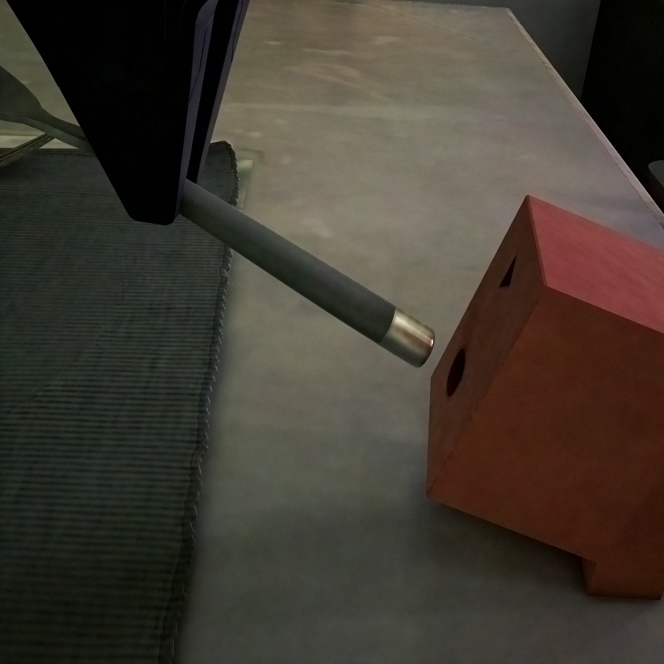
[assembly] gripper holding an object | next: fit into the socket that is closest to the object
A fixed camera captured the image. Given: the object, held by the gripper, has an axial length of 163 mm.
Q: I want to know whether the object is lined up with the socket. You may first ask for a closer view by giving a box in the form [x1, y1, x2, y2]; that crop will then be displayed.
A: [200, 120, 560, 480]
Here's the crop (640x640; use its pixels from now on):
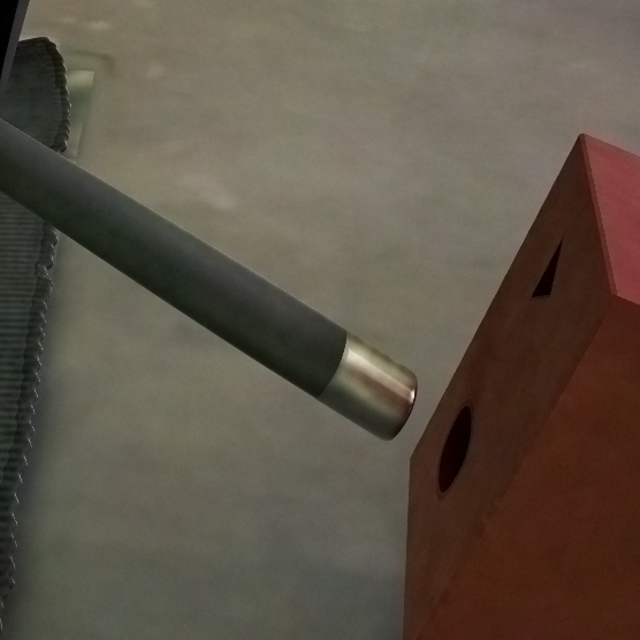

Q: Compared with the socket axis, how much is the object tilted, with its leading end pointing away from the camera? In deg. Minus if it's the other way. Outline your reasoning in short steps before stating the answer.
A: If it were straight, the object would be seen about 80° from end-on
It's seen about 76° from end-on
Its back end leans 80 - 76 = 4° closer to the camera, so its leading end points farther from the camera
Answer: +4

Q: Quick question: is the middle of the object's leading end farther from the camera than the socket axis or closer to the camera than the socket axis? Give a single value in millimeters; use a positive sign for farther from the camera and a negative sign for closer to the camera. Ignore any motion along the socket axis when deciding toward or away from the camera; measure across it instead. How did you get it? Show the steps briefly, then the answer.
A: Leading end at [402, 408], socket at [454, 449]
Gap along the axis ≈ 10.1 mm
Pushed straight in, it lands at [467, 433]
Its miss has a component of 5.6 px closer to the camera
Scale that way ≈ 1.5 px/mm
Offset = 5.6 / 1.5 = 3.7 mm
Answer: -3.7

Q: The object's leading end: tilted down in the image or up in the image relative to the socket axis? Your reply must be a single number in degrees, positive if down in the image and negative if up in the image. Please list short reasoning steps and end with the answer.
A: Leading end at [402, 408]
50 mm back along its center line: [100, 235]
If it were straight, that would be at [79, 279]
The difference has a component of 48.1 px up in the image
At about 7.1 px/mm, that's 48.1 / 7.1 = 6.8 mm
Its back end leans asin(6.8 / 50) = 8° that way, so its leading end points down in the image
Answer: +8

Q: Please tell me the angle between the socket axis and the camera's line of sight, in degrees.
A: 78°
